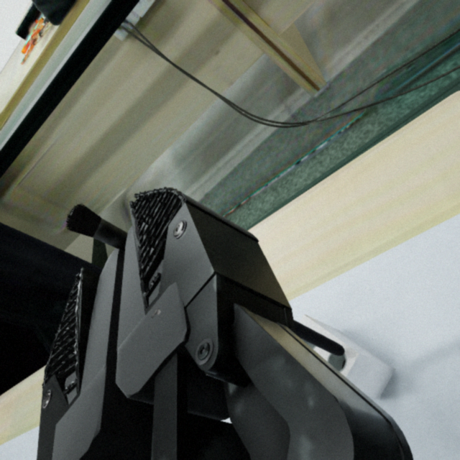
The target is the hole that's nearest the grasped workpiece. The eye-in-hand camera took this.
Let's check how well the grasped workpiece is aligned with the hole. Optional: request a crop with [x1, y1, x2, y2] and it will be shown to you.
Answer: [300, 290, 400, 390]
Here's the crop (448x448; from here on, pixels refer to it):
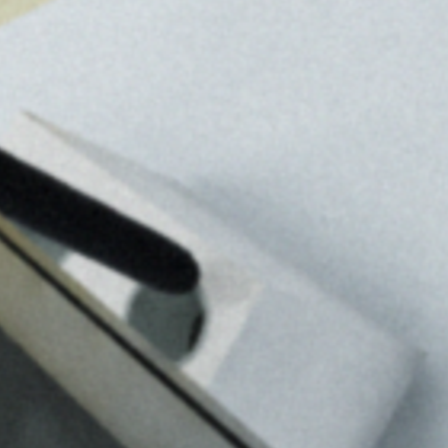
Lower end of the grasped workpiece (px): [192, 279]
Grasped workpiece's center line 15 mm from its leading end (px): [103, 234]
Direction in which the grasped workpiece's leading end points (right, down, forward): [0.77, 0.46, 0.44]
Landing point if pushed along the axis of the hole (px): [205, 285]
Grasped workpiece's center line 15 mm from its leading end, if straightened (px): [115, 248]
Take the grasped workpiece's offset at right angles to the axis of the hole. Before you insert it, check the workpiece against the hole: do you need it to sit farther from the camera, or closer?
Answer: Farther
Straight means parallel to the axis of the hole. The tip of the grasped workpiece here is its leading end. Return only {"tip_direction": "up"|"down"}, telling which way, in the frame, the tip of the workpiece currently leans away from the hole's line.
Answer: {"tip_direction": "down"}
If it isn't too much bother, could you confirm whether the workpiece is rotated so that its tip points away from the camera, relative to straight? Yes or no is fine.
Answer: No
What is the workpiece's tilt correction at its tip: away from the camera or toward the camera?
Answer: The tip needs 9° away from the camera.
